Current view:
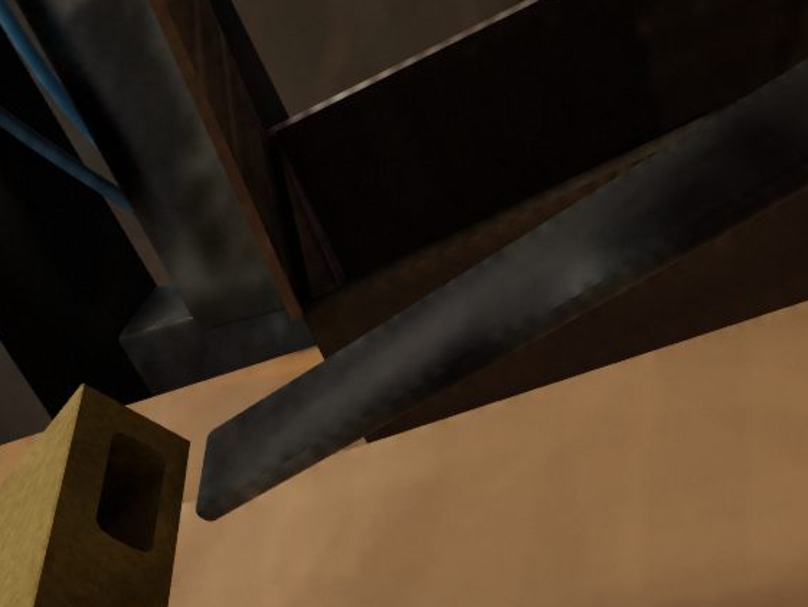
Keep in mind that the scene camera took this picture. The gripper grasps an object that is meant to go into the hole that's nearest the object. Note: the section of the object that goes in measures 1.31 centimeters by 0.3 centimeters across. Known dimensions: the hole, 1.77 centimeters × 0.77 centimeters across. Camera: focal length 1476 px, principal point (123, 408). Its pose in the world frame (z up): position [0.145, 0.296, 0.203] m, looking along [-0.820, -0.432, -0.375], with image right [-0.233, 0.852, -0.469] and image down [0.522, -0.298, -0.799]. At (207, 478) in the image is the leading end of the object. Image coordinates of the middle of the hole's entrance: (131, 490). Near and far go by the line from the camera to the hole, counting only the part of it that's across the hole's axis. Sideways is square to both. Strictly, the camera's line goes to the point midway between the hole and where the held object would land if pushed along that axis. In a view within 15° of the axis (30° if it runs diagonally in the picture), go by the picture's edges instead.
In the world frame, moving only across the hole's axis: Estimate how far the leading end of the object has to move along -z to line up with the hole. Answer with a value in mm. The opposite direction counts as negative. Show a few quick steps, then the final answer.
Move right ≈ -5.7 mm, along [0.23, 0.45, -0.86]
Move to the far side ≈ -8.4 mm, along [-0.97, 0.15, -0.18]
z: -5.7 × -0.86 + -8.4 × -0.18 = 6.4 mm
Answer: -6.4
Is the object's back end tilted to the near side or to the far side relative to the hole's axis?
Near side
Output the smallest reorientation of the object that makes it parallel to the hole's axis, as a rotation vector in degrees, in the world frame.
[10, -4, 7]
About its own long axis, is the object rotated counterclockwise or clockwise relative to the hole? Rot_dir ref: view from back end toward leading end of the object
Counterclockwise
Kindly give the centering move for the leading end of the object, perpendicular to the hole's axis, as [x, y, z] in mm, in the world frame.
[6.9, -3.9, 6.4]
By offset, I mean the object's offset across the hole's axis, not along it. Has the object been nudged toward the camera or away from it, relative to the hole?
Away from it
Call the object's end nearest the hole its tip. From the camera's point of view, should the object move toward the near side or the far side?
Toward the near side.
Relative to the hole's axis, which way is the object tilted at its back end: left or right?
Right
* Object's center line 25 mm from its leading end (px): (353, 391)
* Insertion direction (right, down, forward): [-0.51, 0.61, 0.60]
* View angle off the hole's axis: 51°
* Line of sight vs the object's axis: 49°
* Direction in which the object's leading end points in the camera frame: [-0.61, 0.42, 0.67]
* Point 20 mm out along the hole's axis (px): (224, 385)
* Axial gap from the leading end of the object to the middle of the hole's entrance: 2.6 mm
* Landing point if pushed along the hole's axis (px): (195, 490)
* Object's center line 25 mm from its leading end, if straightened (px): (329, 347)
